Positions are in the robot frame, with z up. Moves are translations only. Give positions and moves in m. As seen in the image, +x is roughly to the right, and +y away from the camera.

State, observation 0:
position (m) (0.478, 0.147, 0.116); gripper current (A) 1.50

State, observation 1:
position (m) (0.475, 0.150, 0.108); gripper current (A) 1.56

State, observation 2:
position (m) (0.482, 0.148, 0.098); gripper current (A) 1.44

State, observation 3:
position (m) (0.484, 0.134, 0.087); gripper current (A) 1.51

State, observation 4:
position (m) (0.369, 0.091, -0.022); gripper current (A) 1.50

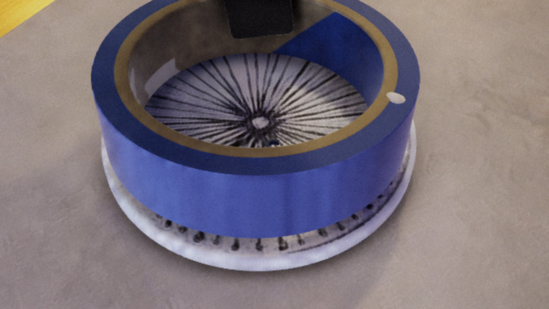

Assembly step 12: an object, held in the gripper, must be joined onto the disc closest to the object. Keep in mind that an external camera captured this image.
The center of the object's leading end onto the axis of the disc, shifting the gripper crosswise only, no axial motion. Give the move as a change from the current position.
(0.000, 0.005, 0.000)
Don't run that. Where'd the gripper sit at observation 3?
(0.484, 0.134, 0.087)
